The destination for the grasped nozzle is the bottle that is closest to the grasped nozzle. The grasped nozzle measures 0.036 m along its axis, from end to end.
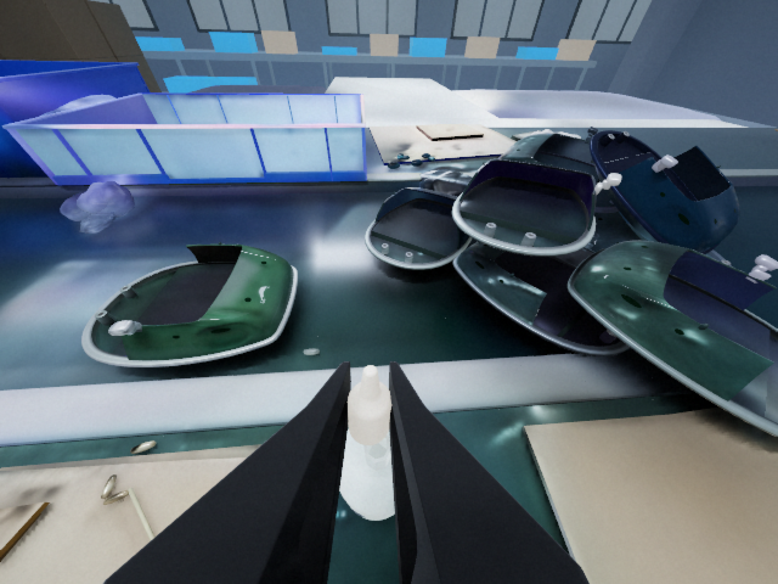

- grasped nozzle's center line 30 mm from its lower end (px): (368, 379)
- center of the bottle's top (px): (377, 446)
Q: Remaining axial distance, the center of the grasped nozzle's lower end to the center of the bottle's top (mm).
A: Hard to tell from nearly end-on: about 15 to 30 mm. A side view would help.
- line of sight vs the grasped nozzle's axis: 26°
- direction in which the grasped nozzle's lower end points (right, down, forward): [-0.03, 0.80, 0.60]
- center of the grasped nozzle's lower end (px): (369, 423)
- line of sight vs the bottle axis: 14°
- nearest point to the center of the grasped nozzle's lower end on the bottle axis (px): (376, 431)
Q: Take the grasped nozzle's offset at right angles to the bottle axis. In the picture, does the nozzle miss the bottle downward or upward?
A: It misses upward in the picture.
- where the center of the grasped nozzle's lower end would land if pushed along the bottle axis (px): (371, 438)
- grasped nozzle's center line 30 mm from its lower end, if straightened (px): (366, 391)
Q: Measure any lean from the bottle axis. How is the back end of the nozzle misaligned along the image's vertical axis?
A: Tilted up
